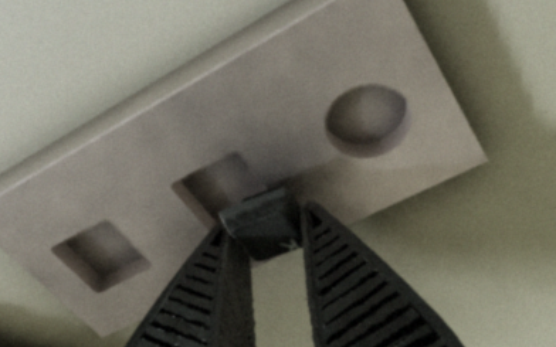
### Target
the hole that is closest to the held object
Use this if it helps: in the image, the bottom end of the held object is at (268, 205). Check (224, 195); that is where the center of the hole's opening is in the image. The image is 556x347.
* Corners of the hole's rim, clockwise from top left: (168, 185), (236, 149), (280, 205), (214, 237)
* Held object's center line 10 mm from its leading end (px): (269, 237)
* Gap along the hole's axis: 3 mm
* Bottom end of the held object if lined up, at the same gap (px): (224, 203)
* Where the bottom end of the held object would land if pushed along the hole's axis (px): (268, 197)
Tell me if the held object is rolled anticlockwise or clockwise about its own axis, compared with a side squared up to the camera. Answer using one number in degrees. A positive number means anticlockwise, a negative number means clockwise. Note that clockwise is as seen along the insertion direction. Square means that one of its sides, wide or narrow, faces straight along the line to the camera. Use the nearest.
27.3
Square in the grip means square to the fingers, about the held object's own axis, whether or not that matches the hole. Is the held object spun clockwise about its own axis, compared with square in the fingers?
No
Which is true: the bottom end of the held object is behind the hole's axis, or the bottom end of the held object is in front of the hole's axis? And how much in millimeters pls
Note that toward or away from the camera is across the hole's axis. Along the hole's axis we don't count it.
0 mm
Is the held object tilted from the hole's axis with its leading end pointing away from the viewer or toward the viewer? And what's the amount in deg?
Toward, 8.0°
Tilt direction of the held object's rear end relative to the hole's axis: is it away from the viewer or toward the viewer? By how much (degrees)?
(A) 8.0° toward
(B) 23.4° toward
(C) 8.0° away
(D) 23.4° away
C
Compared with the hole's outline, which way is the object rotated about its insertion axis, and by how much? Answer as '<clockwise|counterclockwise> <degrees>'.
clockwise 3.8
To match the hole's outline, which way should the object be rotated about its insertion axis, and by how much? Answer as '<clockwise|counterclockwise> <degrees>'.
counterclockwise 3.8
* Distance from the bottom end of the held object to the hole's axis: 11 mm
